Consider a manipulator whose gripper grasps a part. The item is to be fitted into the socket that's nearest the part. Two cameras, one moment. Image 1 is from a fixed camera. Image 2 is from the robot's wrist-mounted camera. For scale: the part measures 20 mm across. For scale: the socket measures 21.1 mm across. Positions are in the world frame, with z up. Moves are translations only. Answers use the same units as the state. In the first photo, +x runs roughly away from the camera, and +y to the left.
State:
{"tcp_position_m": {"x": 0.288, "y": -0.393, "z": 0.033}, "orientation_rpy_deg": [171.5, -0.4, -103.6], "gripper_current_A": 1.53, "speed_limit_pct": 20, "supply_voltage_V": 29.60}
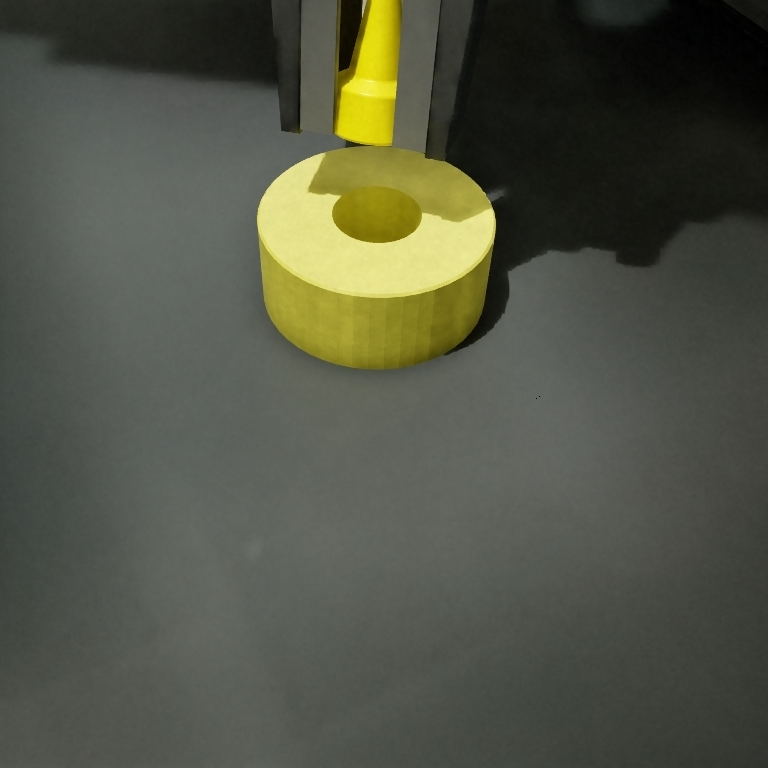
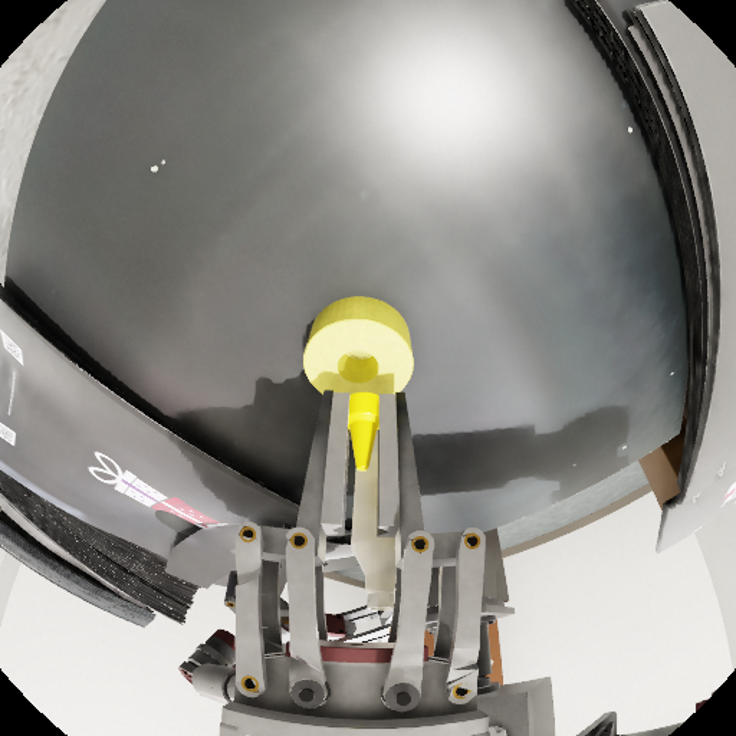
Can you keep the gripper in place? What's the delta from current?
{"x": 0.000, "y": 0.000, "z": 0.000}
